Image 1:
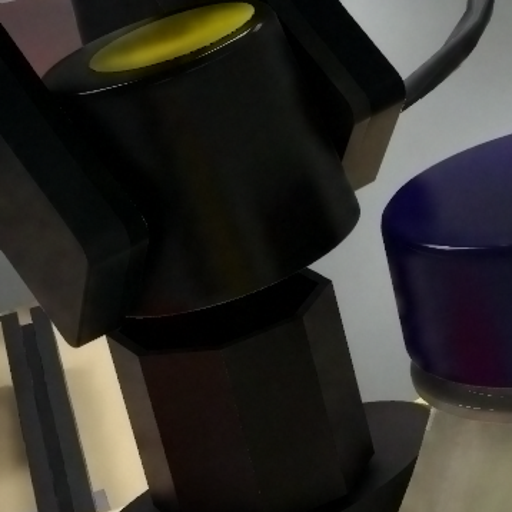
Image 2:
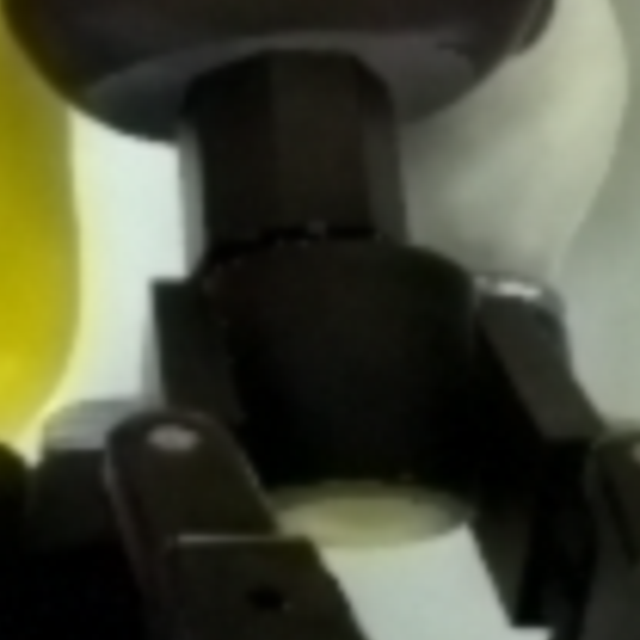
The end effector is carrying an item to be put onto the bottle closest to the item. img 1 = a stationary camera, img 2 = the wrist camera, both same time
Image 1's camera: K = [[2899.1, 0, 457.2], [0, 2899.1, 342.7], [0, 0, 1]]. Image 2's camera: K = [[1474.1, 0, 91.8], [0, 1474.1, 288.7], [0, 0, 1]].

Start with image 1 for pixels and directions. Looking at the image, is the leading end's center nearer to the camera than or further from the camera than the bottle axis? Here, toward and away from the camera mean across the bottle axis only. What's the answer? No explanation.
further
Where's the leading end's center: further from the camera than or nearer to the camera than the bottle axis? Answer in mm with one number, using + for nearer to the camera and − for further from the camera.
-3.1
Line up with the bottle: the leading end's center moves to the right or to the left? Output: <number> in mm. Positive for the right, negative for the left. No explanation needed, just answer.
-2.7
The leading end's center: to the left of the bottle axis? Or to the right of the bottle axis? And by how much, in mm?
right, 2.7 mm
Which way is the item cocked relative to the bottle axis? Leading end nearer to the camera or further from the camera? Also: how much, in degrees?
nearer, 1 deg
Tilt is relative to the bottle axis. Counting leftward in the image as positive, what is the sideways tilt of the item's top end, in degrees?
5°
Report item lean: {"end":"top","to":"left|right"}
{"end":"top","to":"left"}
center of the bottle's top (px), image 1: (218, 307)
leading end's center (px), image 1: (229, 255)
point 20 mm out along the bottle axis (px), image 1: (175, 144)
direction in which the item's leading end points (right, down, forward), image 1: [0.30, 0.88, 0.36]
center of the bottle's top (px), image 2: (297, 267)
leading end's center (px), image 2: (335, 299)
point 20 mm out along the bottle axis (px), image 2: (312, 431)
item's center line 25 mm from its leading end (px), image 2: (344, 507)
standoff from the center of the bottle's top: 4.7 mm
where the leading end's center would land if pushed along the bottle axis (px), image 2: (331, 261)
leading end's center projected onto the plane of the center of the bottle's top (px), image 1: (238, 292)
